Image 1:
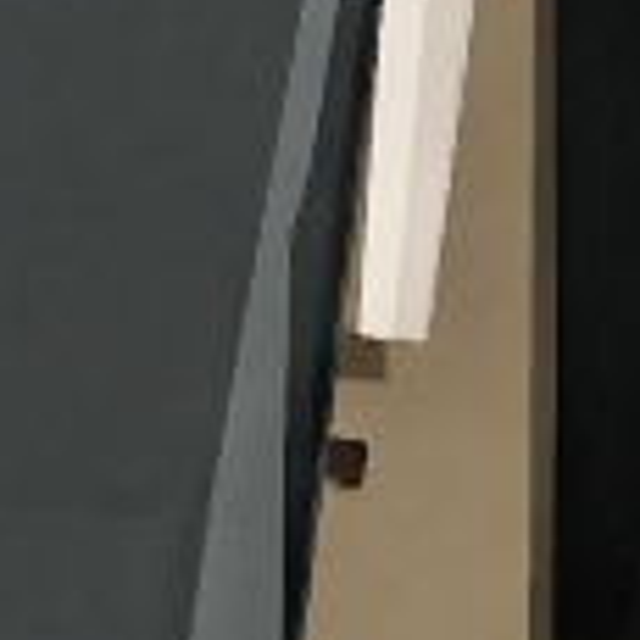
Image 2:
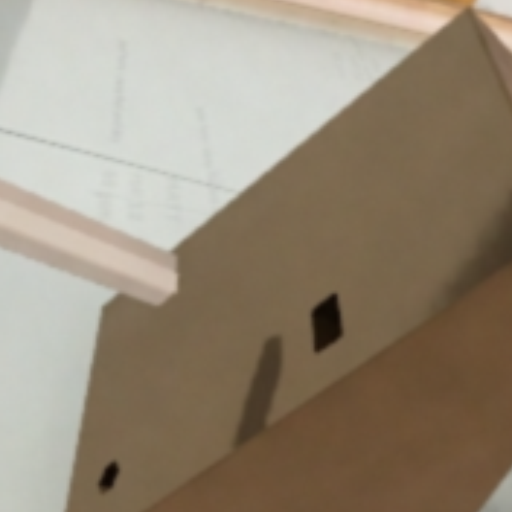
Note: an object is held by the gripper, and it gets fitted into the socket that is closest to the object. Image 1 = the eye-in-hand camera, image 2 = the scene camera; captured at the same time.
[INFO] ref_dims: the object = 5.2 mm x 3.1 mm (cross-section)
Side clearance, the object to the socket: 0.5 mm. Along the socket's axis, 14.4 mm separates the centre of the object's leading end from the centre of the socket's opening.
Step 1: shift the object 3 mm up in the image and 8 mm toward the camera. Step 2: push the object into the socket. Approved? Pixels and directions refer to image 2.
Not yet. Swing the object's back end 3° up in the image, pivoting on its leading end. Roll it 3° counterclockwise, as seen from its back end. Then make that move, and slide it straight in.
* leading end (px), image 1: (395, 321)
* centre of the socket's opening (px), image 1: (327, 460)
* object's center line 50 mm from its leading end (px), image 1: (426, 22)
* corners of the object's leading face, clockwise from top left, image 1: (365, 296), (432, 309), (424, 346), (357, 333)
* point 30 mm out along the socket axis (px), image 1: (335, 349)
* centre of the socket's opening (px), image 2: (326, 322)
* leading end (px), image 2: (169, 280)
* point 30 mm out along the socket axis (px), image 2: (65, 190)
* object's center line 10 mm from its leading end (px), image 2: (74, 242)
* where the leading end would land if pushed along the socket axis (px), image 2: (275, 330)
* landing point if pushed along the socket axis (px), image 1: (387, 375)
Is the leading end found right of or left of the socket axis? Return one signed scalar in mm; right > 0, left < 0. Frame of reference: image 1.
+4
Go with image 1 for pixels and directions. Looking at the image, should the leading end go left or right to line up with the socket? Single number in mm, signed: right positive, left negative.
-4
